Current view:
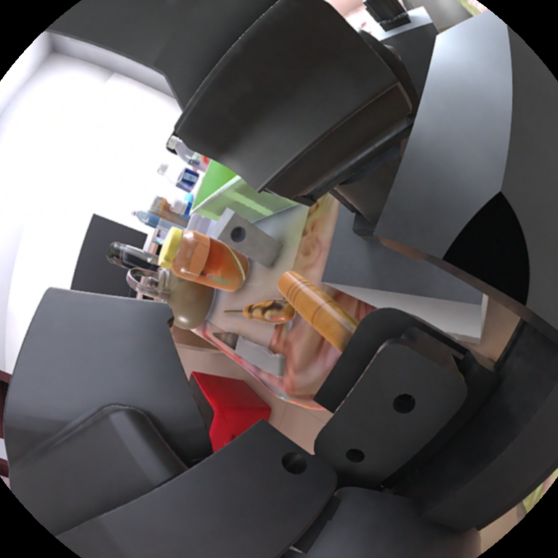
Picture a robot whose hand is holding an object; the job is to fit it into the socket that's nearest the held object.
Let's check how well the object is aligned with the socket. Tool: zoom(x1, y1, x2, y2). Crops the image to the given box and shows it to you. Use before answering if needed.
zoom(180, 180, 370, 370)
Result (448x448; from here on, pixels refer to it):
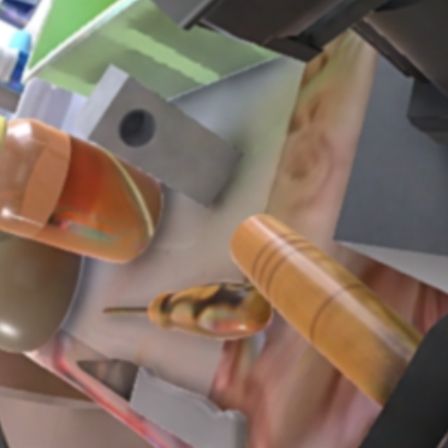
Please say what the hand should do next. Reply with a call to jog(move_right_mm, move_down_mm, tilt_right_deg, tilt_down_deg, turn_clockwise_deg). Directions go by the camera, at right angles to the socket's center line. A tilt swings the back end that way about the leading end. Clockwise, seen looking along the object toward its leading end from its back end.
jog(12.1, 7.3, 1, 1, 0)
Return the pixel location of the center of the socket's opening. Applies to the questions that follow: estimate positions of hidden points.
(137, 128)
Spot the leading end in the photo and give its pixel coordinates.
(256, 241)
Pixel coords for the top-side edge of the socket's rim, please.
(136, 109)
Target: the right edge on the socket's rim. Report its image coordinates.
(156, 124)
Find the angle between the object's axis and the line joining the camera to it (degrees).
41°
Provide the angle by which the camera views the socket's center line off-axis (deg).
25°
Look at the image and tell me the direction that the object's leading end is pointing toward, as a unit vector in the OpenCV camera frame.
[-0.45, -0.42, 0.79]
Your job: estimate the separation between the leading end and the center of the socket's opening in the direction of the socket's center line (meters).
0.161 m
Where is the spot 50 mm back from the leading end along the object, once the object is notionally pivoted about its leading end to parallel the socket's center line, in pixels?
(343, 318)
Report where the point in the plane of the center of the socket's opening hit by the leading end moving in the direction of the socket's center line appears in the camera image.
(117, 120)
